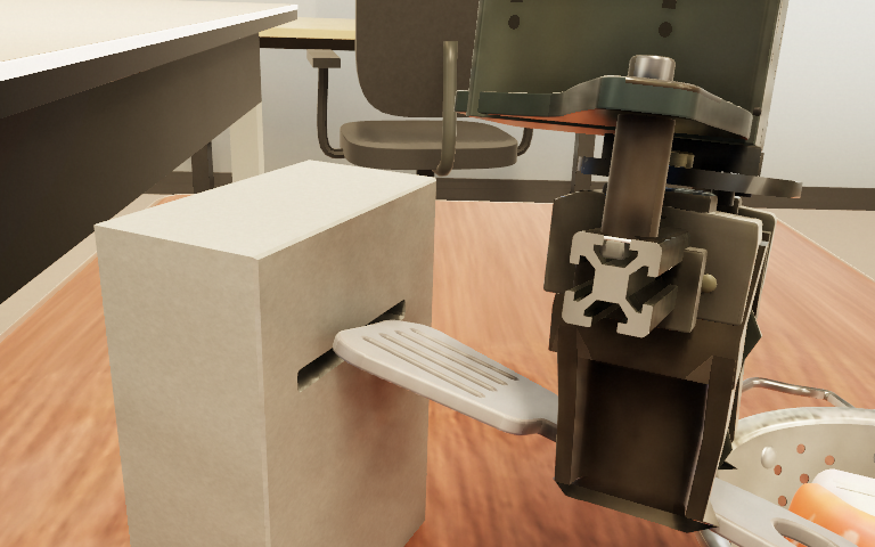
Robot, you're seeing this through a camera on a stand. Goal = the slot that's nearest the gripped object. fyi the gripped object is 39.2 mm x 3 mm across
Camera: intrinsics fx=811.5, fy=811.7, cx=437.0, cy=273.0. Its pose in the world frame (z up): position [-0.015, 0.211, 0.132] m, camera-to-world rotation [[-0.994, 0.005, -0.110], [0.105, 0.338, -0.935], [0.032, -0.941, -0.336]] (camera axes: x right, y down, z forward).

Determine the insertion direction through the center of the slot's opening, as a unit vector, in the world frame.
[0.85, -0.53, 0.00]
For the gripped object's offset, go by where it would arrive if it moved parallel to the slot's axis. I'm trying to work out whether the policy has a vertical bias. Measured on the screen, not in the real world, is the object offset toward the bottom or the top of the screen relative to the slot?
Top
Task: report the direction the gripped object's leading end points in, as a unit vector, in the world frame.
[0.81, -0.55, 0.22]
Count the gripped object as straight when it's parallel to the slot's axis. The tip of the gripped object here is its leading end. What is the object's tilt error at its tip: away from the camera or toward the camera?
The tip is off by 3.6° toward the camera.
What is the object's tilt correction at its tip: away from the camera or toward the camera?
The tip needs 3.6° away from the camera.
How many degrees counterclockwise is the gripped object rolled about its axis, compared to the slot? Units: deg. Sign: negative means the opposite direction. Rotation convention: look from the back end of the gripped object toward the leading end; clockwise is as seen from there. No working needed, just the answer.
-16.7
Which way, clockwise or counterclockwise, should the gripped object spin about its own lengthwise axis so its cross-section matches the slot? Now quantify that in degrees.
counterclockwise, 16.7°
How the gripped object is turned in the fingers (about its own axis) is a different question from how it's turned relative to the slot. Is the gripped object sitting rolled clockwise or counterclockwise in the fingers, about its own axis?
clockwise
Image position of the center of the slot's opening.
(357, 341)
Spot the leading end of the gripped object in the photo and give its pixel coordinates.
(364, 328)
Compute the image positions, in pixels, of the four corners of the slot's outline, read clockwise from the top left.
(297, 371), (405, 298), (405, 317), (297, 394)
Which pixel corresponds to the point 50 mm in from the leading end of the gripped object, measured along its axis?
(596, 444)
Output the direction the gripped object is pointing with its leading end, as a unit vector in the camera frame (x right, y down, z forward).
[-0.85, -0.38, 0.35]
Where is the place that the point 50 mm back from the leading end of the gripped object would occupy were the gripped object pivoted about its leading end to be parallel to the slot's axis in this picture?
(612, 386)
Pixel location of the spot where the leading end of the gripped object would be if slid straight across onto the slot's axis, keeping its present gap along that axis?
(359, 341)
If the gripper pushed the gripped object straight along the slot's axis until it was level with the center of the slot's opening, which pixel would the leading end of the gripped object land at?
(362, 328)
